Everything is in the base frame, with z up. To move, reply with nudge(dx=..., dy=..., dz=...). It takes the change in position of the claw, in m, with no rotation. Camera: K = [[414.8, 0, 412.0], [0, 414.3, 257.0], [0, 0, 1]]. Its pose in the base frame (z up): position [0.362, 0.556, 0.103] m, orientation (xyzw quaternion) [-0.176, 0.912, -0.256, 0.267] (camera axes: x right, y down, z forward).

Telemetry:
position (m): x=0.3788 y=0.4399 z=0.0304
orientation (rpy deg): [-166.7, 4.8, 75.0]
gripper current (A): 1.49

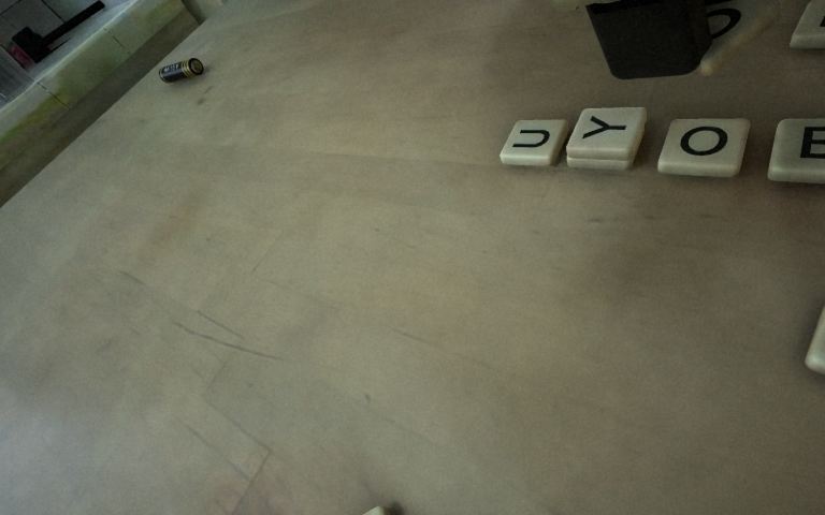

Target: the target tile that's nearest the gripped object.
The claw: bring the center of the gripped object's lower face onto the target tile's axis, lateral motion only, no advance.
nudge(dx=-0.0016, dy=0.0064, dz=0.0000)
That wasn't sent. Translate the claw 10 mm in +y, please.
nudge(dx=0.0000, dy=0.0100, dz=0.0000)
